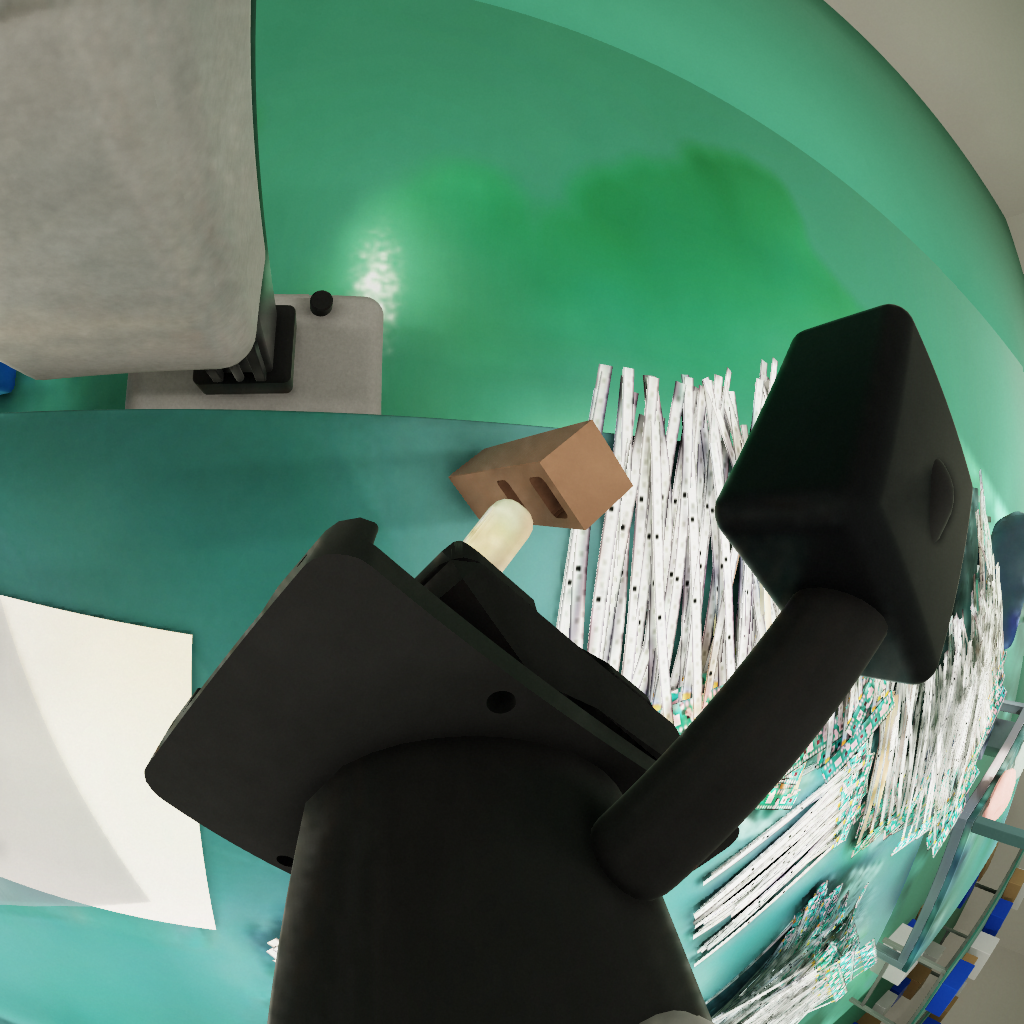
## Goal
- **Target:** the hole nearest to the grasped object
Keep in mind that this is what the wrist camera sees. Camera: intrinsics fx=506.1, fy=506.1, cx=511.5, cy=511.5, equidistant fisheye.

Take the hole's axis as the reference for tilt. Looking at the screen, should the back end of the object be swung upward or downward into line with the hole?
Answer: upward
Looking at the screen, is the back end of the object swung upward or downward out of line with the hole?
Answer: downward
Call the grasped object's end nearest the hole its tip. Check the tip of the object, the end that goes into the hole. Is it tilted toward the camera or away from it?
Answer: Toward the camera
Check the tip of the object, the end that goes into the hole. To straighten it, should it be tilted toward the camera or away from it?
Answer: Away from it
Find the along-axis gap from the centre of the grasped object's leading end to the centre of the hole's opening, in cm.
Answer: 1.1
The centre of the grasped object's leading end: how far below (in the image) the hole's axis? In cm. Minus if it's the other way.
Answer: -0.4
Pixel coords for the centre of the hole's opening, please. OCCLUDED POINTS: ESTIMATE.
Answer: [548, 498]
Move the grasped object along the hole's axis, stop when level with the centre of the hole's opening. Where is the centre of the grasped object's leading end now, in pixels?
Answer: [544, 487]
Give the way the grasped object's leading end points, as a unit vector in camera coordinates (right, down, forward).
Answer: [0.60, -0.76, 0.24]
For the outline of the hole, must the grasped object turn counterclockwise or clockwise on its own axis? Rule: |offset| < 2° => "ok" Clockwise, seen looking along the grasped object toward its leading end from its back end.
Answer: clockwise
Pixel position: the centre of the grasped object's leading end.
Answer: [521, 507]
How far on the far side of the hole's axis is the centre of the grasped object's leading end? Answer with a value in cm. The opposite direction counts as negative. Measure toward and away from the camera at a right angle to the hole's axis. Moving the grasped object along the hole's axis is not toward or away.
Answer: -0.4
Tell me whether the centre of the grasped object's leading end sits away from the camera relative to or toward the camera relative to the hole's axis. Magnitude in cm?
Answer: 0.4 cm toward
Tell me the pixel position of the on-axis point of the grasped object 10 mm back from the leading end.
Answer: [503, 529]
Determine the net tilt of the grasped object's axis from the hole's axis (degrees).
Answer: 12
